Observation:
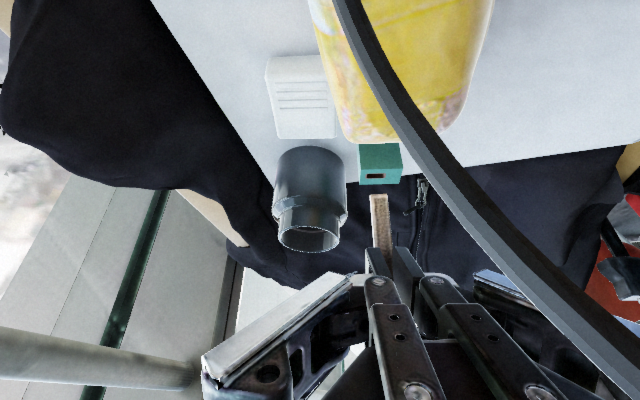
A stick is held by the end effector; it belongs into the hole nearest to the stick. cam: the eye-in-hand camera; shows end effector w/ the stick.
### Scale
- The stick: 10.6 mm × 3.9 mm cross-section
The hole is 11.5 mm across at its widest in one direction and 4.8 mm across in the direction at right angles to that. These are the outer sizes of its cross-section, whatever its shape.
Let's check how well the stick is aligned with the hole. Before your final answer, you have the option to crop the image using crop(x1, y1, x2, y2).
crop(300, 150, 430, 280)
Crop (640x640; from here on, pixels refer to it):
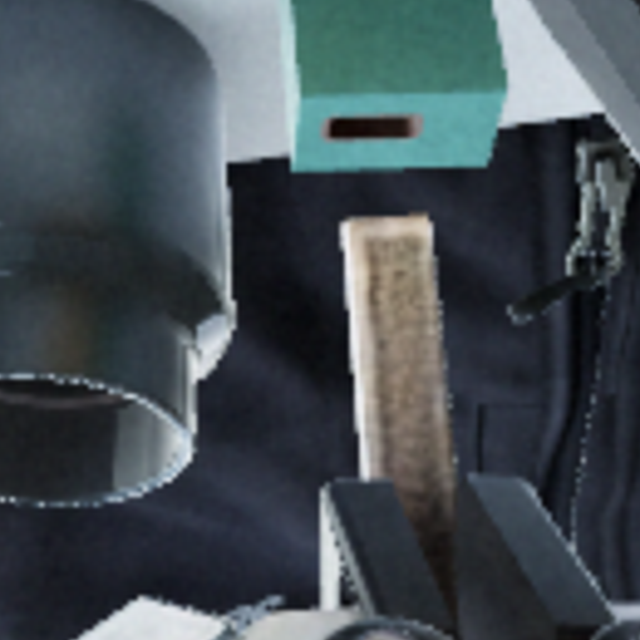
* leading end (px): [385, 220]
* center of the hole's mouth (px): [372, 128]
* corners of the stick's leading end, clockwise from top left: [342, 217], [430, 211], [428, 224], [341, 230]
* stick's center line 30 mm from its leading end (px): [406, 456]
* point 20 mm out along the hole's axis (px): [387, 257]
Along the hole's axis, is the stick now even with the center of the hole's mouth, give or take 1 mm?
no
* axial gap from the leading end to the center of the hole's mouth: 15.9 mm
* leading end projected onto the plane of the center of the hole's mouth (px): [373, 119]
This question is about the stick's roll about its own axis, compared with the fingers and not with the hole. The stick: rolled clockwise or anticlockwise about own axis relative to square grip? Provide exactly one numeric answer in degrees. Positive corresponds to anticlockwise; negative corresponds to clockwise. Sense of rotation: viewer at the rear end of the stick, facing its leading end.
6.7
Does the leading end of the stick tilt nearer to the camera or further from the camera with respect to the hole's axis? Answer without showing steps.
nearer
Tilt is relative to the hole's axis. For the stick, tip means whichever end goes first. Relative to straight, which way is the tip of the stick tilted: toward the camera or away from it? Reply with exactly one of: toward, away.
toward
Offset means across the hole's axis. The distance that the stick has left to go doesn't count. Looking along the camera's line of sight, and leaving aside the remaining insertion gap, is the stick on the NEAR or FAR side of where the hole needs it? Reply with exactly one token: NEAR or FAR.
NEAR
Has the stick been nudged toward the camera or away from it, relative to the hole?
Toward it
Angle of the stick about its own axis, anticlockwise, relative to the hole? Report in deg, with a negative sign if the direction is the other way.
5.2
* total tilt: 9.3 degrees
